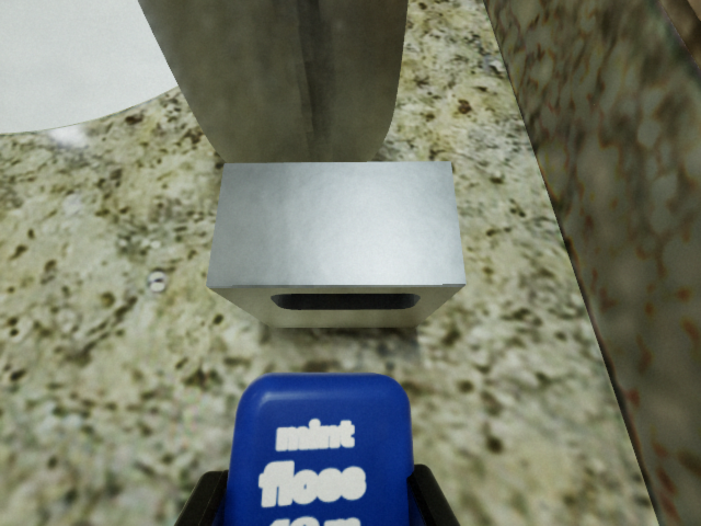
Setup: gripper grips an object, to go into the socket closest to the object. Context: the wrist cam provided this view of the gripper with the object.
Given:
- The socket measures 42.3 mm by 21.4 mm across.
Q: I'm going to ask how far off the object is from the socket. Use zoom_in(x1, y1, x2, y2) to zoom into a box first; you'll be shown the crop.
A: zoom_in(50, 106, 470, 526)
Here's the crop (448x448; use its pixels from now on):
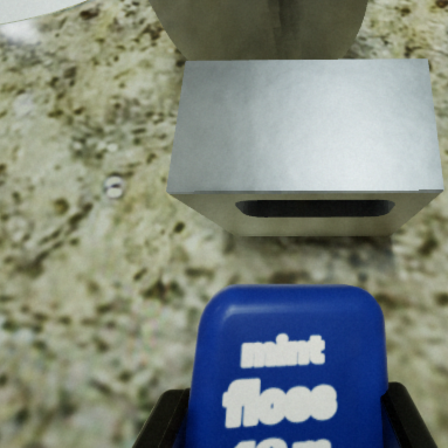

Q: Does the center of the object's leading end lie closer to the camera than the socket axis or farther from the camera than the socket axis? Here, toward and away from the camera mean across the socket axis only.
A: closer

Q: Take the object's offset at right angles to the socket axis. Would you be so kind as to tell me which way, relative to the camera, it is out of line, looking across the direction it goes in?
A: Toward the camera

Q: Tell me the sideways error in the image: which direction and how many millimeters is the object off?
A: Left, 5 mm

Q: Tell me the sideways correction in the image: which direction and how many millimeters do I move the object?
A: Right, 5 mm

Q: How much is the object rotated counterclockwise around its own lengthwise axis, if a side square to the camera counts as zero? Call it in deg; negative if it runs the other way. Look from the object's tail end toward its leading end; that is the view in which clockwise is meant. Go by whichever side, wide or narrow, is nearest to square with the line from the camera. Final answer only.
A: -9.6

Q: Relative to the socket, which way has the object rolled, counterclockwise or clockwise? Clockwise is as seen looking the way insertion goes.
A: clockwise

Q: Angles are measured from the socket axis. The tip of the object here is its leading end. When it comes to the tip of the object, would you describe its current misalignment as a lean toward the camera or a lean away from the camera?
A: Toward

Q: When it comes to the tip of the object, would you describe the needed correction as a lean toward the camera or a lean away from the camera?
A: Away

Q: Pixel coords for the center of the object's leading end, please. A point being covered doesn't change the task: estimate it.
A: (294, 284)

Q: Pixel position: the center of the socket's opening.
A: (315, 209)

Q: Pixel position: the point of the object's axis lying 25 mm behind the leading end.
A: (289, 422)

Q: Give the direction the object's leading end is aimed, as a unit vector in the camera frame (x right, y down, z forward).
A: [0.01, -0.97, 0.26]

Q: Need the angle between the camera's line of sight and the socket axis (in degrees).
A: 77.3°

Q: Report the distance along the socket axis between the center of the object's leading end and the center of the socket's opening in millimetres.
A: 20 mm

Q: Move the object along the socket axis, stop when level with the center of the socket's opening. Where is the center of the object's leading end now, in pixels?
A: (296, 192)
